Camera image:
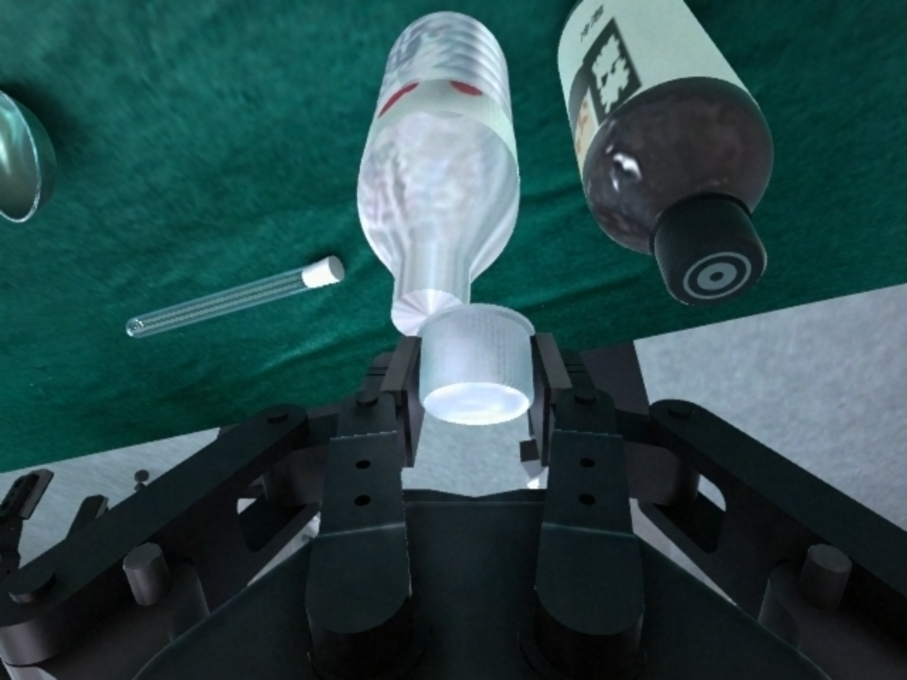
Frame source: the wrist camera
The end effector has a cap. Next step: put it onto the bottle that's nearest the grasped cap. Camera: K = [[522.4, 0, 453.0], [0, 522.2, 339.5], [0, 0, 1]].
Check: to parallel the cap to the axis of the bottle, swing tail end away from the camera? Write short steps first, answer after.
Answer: If it were straight, the cap would be seen about 50° from end-on
It's seen about 59° from end-on
Its tail end leans 59 - 50 = 9° away from the camera, so its leading end points toward the camera
=> No
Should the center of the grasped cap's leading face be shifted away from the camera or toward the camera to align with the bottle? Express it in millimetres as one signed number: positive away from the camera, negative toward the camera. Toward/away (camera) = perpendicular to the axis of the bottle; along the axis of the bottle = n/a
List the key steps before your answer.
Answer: Leading end at (475, 336), bottle at (430, 317)
Gap along the axis ≈ 17.5 mm
Pushed straight on, it lands at (475, 294)
Its miss has a component of 24.8 px toward the camera
Scale that way ≈ 2.11 px/mm
Offset = 24.8 / 2.11 = 11.8 mm
=> 11.8
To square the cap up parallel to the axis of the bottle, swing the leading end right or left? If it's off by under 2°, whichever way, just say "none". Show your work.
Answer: Leading end at (475, 336)
20 mm back along its center line: (476, 398)
If it were straight, that would be at (476, 392)
The difference has a component of 0.6 px right
At about 3.65 px/mm, that's 0.6 / 3.65 = 0.2 mm
Its tail end leans asin(0.2 / 20) = 1° that way, so its leading end points left
=> none
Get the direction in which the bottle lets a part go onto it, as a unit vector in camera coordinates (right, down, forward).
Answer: [0.02, -0.77, 0.64]
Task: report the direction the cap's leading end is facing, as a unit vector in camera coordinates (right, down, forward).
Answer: [0.02, -0.86, 0.51]
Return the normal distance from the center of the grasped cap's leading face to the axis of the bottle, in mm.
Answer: 18.7 mm
